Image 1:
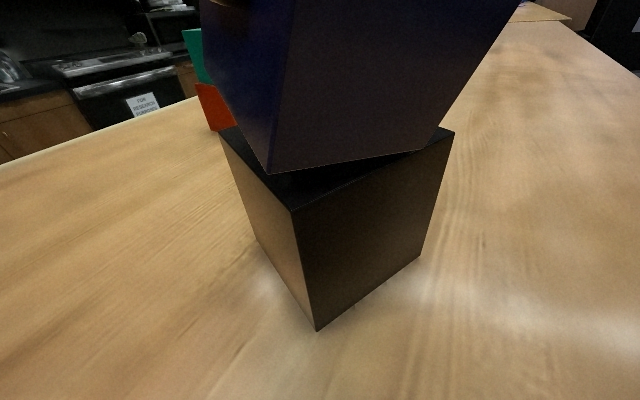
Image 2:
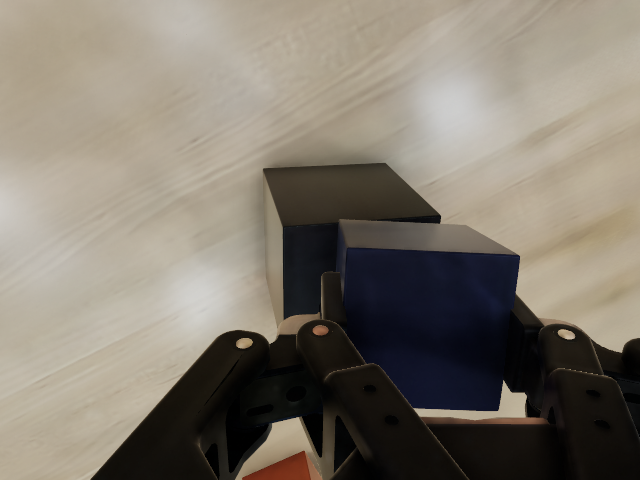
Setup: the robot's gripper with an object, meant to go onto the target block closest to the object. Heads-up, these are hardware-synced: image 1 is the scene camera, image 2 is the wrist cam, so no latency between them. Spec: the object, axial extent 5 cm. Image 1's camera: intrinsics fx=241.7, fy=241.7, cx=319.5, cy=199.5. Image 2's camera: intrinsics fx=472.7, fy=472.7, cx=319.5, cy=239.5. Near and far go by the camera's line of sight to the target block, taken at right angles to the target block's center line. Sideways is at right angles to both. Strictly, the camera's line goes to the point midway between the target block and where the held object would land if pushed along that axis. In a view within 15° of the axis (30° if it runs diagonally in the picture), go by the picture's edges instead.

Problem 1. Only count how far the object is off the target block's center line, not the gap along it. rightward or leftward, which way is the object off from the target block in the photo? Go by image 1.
leftward
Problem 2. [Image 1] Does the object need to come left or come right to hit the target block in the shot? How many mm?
Right, 3.2 mm
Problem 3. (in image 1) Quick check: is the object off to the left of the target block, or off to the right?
It's off to the left.
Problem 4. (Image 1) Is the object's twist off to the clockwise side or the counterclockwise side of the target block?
clockwise
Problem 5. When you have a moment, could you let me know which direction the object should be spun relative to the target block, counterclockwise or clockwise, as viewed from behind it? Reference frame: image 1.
Counterclockwise
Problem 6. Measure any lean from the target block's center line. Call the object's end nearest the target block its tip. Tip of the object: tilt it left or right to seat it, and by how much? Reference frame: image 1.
Right by 19°
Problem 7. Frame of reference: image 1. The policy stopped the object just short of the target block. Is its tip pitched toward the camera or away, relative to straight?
Its tip is pitched away from the camera.
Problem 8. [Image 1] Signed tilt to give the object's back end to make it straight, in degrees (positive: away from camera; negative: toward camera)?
+7°
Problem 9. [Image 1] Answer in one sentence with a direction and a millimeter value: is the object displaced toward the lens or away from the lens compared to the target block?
It is displaced 15.2 mm toward the lens.
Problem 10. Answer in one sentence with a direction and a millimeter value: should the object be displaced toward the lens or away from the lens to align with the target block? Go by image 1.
It should be displaced 15.2 mm away from the lens.
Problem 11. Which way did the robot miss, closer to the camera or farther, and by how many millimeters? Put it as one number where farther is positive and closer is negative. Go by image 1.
-15.2 mm
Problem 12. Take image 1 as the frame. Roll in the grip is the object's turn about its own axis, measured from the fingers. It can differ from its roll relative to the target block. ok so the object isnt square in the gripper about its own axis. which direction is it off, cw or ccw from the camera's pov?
cw
